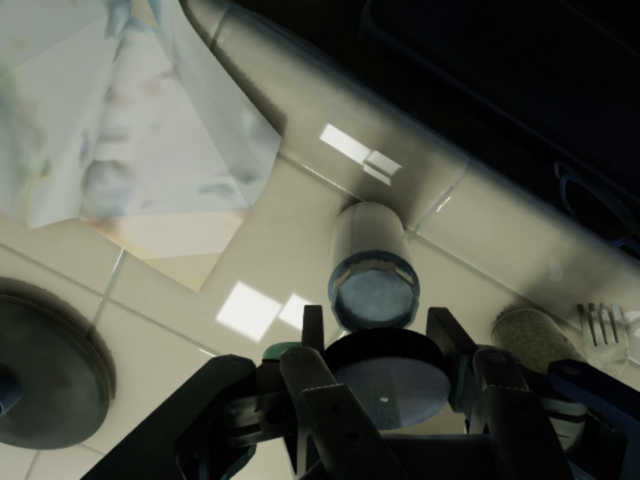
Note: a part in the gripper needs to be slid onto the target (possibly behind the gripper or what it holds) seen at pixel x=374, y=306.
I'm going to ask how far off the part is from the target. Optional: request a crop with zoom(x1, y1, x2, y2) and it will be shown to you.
zoom(220, 190, 510, 480)
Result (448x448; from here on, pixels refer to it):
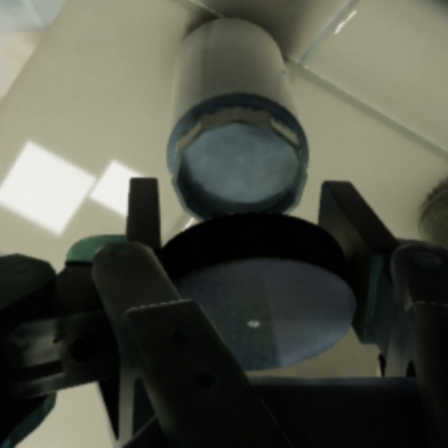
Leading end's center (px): (247, 273)
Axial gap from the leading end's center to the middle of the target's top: 38 mm
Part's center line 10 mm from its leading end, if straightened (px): (250, 304)
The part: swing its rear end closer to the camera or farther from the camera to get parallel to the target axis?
Closer
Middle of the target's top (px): (239, 179)
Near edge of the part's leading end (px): (242, 211)
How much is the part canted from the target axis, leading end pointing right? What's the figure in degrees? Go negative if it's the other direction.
-2
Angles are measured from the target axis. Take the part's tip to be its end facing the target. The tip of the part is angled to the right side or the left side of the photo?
It is angled to the left side.
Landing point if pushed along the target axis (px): (238, 181)
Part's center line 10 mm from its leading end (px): (252, 312)
